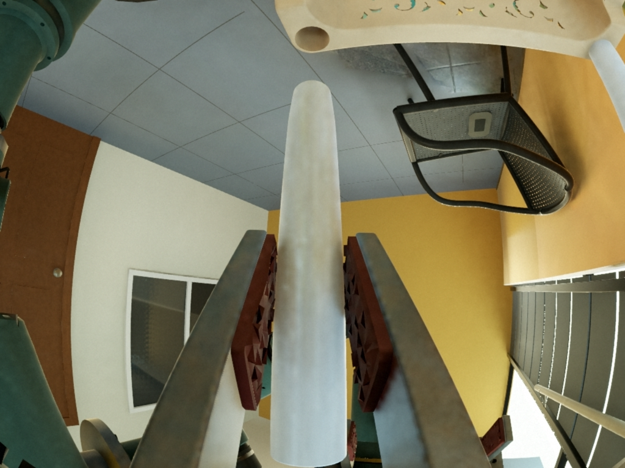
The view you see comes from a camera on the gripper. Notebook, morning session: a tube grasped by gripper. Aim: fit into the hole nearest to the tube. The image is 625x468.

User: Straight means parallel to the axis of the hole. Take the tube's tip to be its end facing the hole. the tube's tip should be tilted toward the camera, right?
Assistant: yes
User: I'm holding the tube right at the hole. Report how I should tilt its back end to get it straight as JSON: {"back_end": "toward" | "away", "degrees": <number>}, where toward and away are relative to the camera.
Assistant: {"back_end": "away", "degrees": 15}
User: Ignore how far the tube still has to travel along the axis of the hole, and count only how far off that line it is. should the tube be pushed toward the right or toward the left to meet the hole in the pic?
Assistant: toward the left
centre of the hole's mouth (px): (312, 39)
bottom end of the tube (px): (312, 94)
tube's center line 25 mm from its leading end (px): (311, 137)
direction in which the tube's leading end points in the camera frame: [0.01, -0.90, 0.43]
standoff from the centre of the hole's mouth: 36 mm
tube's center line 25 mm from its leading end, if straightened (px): (308, 147)
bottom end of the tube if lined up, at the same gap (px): (307, 94)
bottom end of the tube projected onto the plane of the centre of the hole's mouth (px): (315, 39)
